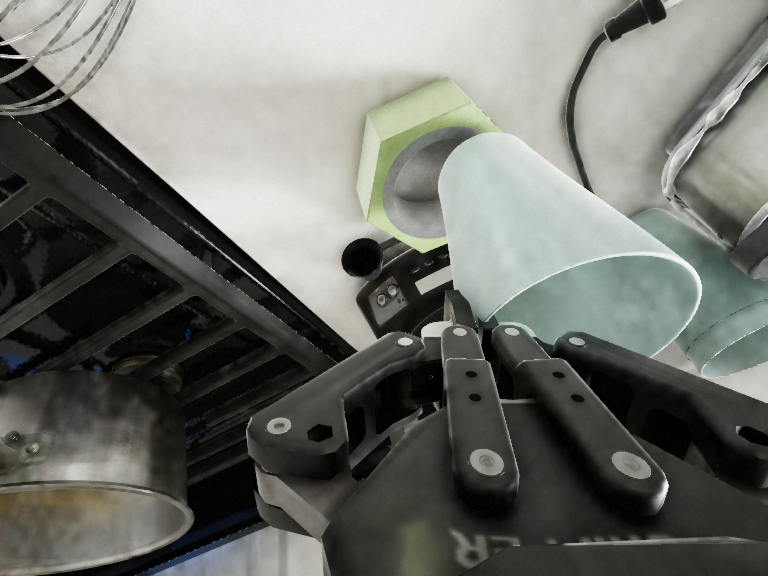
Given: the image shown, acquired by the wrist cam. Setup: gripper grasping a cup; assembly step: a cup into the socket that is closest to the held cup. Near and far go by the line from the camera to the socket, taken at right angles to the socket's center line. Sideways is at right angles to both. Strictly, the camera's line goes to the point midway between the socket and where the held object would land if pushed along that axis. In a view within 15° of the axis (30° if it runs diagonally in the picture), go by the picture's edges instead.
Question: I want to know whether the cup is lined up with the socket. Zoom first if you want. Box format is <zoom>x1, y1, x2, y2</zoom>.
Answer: <zoom>270, 0, 670, 400</zoom>
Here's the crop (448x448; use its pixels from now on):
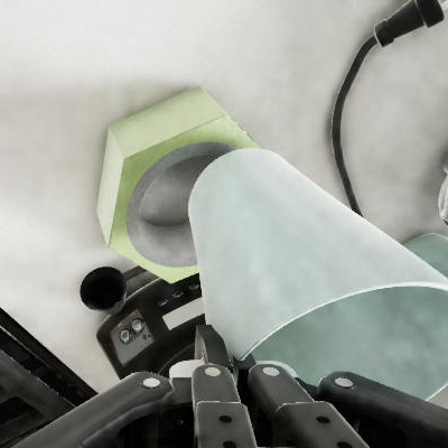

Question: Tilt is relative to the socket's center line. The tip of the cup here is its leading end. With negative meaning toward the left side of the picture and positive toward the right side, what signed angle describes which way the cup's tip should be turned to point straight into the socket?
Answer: -4°

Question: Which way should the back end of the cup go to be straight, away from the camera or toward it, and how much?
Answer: Away from the camera, 4 degrees.

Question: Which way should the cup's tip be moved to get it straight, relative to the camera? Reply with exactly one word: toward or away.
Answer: toward
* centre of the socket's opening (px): (194, 211)
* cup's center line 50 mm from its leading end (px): (269, 249)
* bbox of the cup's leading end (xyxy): [188, 147, 289, 239]
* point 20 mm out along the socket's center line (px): (205, 230)
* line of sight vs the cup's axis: 35 deg
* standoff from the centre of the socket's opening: 11.1 mm
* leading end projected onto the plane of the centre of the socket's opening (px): (231, 187)
